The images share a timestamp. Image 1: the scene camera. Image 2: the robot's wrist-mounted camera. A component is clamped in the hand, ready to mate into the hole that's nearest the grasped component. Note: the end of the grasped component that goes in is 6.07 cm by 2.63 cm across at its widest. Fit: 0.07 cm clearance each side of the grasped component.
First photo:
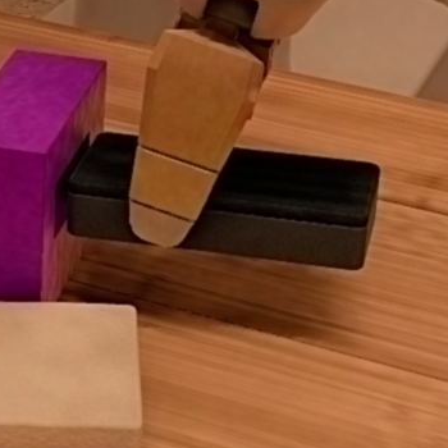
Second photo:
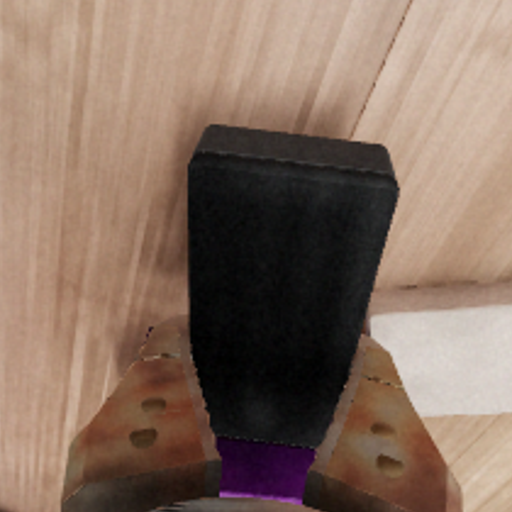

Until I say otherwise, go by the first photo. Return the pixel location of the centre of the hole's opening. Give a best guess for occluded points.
[72, 184]

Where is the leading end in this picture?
[81, 181]

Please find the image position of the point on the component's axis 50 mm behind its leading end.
[190, 194]

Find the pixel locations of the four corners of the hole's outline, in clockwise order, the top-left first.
[90, 130], [87, 183], [53, 241], [55, 184]

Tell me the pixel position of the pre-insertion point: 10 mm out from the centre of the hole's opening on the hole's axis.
[93, 187]

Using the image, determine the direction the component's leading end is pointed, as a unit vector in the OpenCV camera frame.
[-0.97, -0.12, 0.20]

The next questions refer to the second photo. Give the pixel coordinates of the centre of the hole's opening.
[257, 416]

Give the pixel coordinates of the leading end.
[262, 416]

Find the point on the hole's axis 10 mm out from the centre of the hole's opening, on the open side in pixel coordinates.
[259, 402]

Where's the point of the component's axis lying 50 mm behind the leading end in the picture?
[273, 340]

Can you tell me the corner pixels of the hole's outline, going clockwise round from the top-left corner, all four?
[195, 384], [323, 399], [325, 451], [184, 435]

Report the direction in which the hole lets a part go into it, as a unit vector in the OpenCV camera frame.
[-0.09, 0.81, 0.58]

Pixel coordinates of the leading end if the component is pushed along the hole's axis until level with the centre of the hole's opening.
[261, 422]

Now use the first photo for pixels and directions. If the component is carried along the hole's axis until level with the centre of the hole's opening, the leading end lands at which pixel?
[71, 180]

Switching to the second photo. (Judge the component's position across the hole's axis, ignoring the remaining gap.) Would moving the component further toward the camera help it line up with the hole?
No

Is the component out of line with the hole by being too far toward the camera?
Yes

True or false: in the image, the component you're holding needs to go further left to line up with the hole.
True

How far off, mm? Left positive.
-3 mm

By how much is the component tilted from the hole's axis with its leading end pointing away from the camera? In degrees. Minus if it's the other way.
+1

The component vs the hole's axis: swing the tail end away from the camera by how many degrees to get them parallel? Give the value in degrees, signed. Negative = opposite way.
+1
